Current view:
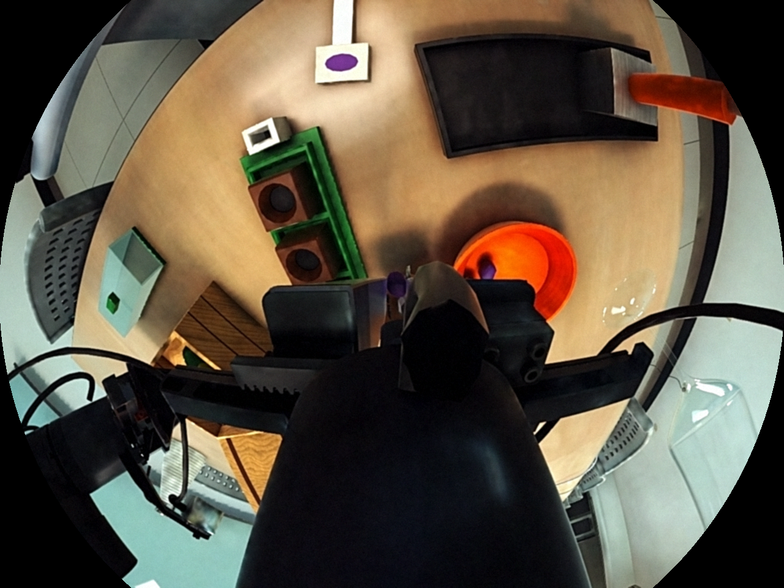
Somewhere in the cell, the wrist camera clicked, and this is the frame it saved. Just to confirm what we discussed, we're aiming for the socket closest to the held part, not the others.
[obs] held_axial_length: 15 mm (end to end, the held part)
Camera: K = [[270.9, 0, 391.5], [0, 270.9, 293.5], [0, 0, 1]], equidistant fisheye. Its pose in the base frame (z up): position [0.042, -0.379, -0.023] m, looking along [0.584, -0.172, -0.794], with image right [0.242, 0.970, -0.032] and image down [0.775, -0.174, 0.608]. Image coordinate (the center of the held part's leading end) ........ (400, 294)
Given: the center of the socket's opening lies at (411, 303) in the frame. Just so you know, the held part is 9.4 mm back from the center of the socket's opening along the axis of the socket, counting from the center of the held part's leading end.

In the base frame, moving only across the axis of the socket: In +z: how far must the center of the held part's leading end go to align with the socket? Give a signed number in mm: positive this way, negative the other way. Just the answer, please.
2
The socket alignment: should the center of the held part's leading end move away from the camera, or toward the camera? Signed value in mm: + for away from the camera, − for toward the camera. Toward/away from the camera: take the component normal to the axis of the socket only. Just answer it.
-3
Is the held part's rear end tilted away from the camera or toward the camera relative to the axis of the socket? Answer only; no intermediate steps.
Away
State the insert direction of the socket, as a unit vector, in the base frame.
[0.92, 0.00, -0.39]
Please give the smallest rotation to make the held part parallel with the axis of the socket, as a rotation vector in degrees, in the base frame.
[-1, 16, -2]
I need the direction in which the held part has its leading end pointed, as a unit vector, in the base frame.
[0.99, 0.04, -0.13]
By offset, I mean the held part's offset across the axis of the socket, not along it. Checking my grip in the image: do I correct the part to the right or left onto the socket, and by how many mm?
Right, 4 mm
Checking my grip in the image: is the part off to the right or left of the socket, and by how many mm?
Left, 4 mm
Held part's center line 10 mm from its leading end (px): (395, 281)
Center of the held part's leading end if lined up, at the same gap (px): (408, 296)
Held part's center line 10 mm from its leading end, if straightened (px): (396, 285)
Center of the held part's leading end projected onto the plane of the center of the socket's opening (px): (403, 301)
